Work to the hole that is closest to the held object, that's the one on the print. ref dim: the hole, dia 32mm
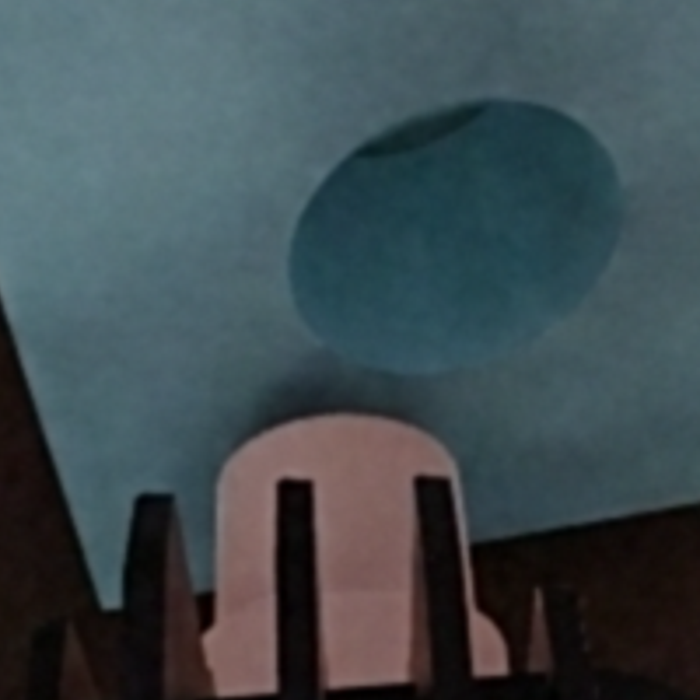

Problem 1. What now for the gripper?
Tilt the held object's back end 8.6 degrees to the right and 5.9 degrees nearer to the camera, pivoting on its leading end. Shift the held object 16.6 mm to the right and 16.5 mm nearer to the camera. Then guide it straight in.
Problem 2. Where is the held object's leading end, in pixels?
(337, 479)
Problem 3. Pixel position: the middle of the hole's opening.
(455, 249)
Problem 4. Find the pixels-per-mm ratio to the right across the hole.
10.8
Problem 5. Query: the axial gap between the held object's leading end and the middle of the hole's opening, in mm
8.9 mm
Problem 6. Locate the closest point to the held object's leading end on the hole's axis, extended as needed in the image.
(475, 319)
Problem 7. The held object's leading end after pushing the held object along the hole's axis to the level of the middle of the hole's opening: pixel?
(322, 413)
